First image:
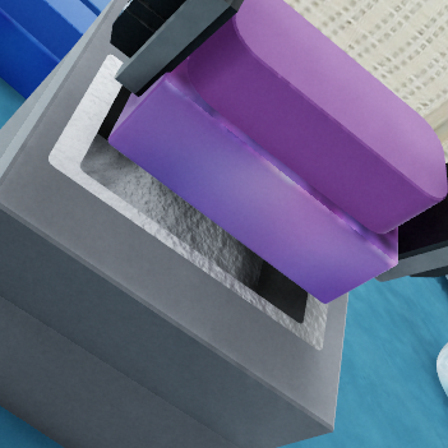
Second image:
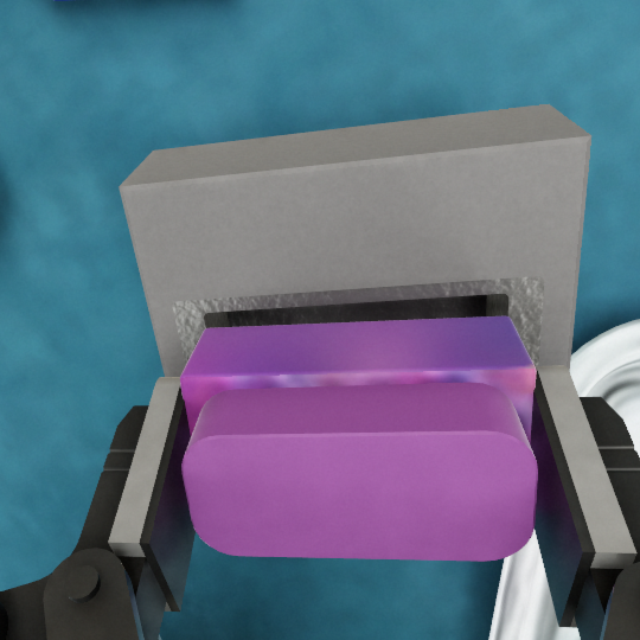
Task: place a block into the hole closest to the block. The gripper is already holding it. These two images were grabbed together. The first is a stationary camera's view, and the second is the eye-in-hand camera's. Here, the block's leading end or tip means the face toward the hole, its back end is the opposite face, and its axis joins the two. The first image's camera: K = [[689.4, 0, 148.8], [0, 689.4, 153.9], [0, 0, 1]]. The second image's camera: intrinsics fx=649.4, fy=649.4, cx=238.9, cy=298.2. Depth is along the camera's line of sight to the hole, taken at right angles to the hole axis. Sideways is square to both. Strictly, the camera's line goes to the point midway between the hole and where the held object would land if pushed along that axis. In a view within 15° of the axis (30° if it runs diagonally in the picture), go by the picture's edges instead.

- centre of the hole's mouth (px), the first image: (212, 198)
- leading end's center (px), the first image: (231, 183)
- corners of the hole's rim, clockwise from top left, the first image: (126, 76), (319, 223), (302, 327), (78, 168)
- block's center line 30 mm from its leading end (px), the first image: (328, 108)
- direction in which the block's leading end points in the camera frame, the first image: [-0.57, 0.53, 0.63]
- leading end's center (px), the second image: (354, 385)
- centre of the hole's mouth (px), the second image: (354, 368)
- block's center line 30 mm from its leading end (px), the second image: (356, 476)
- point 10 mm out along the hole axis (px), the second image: (355, 394)
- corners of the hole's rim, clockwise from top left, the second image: (202, 313), (508, 292), (503, 421), (226, 430)
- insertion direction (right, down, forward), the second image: [0.14, -0.47, 0.87]
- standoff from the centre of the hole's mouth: 7 mm
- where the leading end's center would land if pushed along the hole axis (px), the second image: (353, 366)
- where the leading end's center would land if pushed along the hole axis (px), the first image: (212, 197)
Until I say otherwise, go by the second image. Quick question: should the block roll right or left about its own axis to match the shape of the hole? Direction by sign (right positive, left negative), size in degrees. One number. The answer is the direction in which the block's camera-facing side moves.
-1
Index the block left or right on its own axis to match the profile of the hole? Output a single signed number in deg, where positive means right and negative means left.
-1
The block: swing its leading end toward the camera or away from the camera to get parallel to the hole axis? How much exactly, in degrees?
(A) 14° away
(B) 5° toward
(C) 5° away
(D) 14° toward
B
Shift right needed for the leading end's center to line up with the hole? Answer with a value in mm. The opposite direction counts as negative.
0
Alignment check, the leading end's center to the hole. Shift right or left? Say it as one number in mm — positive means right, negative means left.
0
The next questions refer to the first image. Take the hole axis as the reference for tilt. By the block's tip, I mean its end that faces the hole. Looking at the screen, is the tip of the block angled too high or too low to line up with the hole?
Too low
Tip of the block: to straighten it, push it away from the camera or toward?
Away
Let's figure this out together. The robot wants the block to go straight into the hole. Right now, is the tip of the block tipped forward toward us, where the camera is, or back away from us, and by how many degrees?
Forward toward us, 4 degrees.
